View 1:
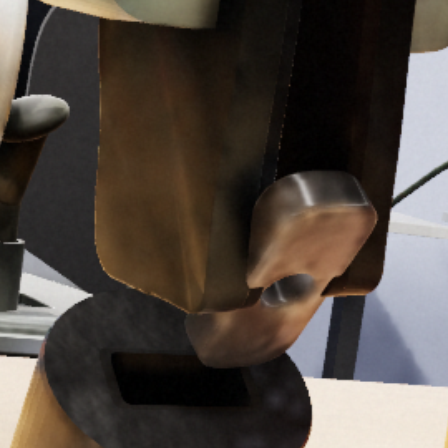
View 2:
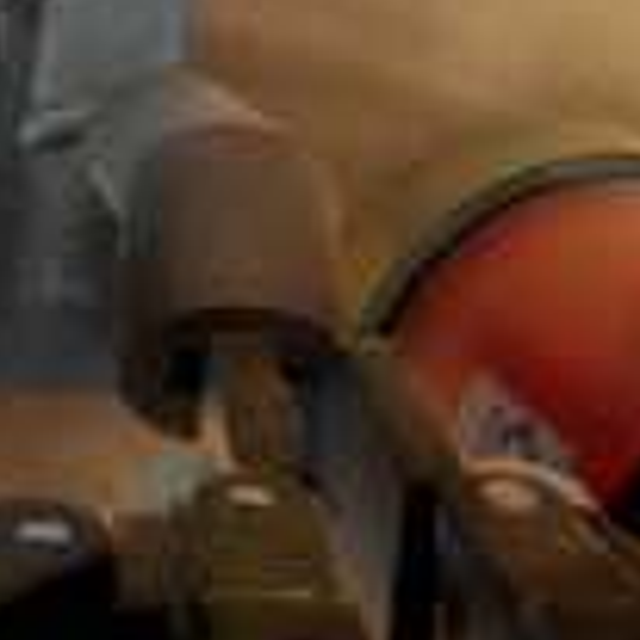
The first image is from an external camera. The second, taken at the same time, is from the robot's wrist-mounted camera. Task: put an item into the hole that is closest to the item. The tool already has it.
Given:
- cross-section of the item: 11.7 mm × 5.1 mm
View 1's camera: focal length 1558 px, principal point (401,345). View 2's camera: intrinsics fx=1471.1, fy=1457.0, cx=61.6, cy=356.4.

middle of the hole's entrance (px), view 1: (181,379)
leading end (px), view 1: (227,350)
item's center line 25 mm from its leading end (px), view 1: (332,191)
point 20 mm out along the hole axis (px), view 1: (239,232)
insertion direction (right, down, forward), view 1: [-0.36, 0.72, 0.59]
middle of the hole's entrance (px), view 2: (233,379)
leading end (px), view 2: (278,390)
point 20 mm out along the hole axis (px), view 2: (239,513)
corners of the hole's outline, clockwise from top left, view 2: (187,351), (297,370), (276,406), (169,387)
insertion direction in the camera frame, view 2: [0.03, -0.77, 0.63]
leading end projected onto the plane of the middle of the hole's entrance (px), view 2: (277,375)
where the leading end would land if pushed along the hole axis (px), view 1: (220,366)
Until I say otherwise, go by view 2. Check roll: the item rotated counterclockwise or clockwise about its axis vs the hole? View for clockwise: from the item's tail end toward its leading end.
counterclockwise
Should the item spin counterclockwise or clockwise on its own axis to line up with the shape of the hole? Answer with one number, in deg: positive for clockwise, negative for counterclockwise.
12.0
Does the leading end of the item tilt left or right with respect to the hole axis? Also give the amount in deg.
left, 0.7 degrees
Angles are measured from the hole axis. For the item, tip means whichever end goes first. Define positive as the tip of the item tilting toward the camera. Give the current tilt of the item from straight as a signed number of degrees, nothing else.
9.6
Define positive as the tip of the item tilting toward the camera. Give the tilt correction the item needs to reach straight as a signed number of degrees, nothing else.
-9.6
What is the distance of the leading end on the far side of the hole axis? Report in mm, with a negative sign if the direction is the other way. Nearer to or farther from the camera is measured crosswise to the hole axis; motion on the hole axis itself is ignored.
0
